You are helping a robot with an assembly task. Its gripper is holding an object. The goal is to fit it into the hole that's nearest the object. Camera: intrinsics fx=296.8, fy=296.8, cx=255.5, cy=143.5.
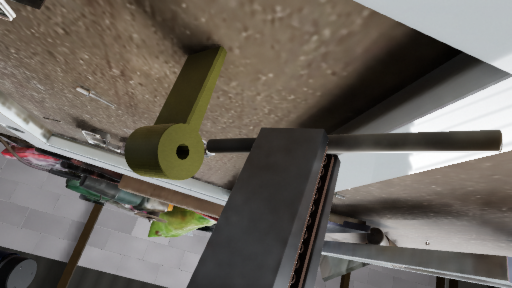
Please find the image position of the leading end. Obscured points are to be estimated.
(210,146)

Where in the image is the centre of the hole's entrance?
(182,151)

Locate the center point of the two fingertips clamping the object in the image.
(298,152)

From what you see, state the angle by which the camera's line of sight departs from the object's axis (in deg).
50°

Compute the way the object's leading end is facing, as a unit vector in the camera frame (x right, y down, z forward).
[-0.85, 0.02, 0.52]

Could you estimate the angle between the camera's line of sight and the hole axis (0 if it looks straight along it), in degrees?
37°

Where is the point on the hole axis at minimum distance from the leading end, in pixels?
(215,152)

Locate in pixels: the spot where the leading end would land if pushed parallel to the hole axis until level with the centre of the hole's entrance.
(177,146)

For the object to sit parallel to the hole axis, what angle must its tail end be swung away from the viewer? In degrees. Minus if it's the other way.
-8

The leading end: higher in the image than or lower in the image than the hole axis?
higher

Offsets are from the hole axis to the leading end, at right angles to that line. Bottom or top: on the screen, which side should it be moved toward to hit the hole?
bottom

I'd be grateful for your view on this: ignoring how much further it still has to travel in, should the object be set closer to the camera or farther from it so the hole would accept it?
farther

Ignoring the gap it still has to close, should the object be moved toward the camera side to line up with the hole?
No
